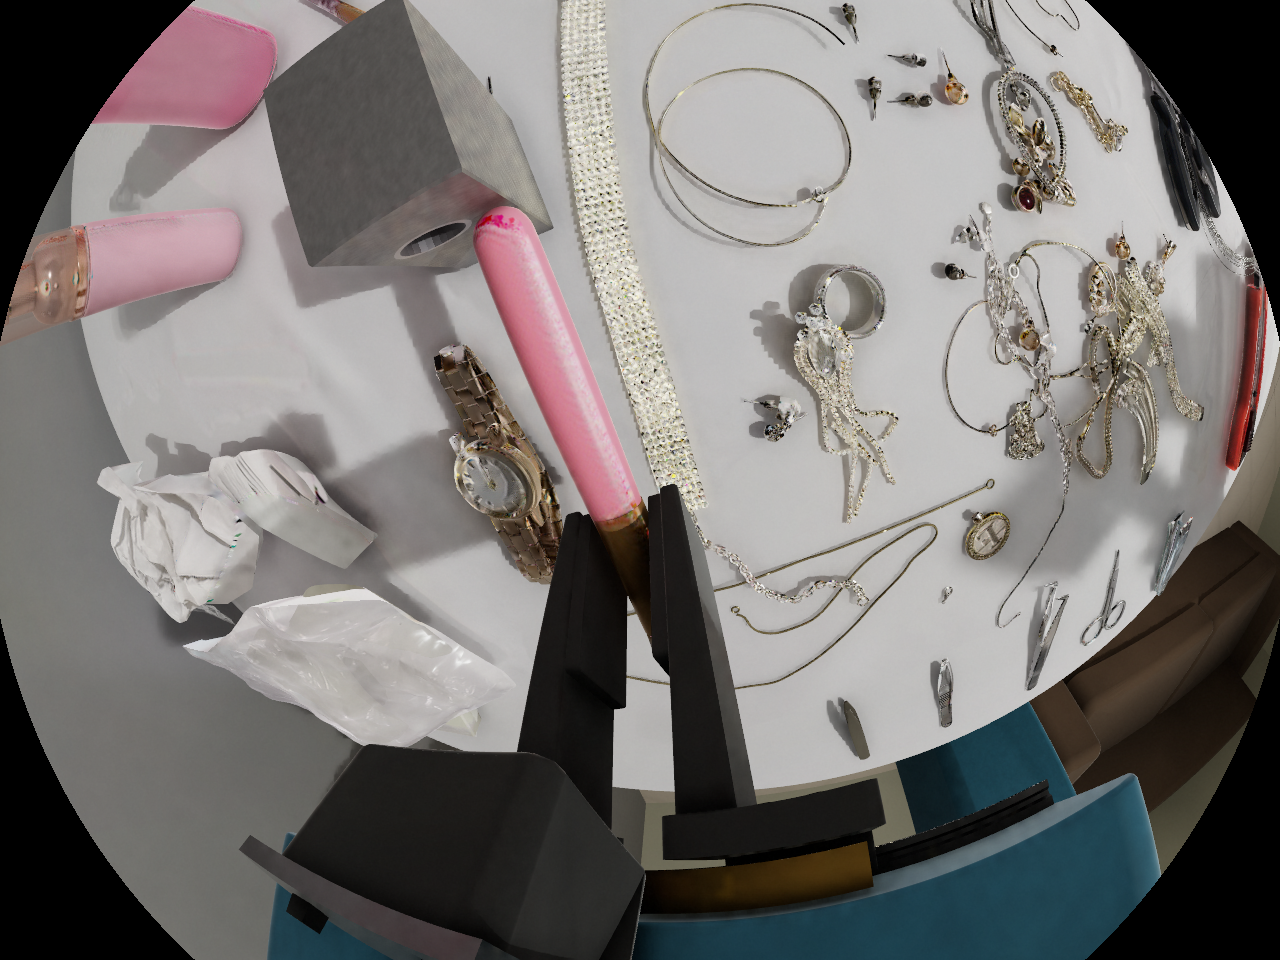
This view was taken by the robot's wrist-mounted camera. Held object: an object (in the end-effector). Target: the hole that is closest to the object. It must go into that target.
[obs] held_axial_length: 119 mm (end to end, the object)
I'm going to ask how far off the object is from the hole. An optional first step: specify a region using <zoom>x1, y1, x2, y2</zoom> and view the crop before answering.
<zoom>260, 50, 660, 450</zoom>
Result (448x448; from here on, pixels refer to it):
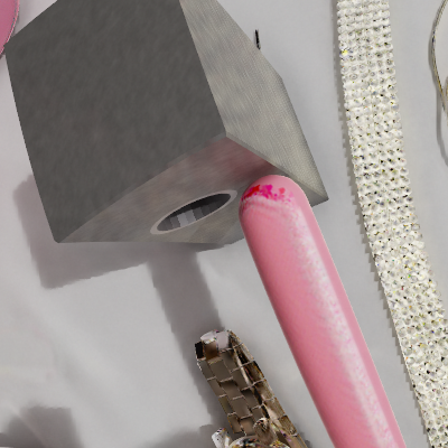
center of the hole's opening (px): (193, 212)
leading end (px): (260, 179)
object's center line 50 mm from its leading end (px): (362, 421)
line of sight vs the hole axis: 75°
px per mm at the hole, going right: 5.2
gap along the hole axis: 0.9 mm
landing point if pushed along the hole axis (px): (258, 175)
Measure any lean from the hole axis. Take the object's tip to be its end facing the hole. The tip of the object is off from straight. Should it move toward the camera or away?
toward
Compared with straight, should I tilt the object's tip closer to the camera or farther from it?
Closer to the camera.
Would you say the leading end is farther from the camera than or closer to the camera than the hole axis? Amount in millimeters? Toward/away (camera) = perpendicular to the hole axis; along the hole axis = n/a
closer, 6.6 mm
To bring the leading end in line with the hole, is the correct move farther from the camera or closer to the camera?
farther
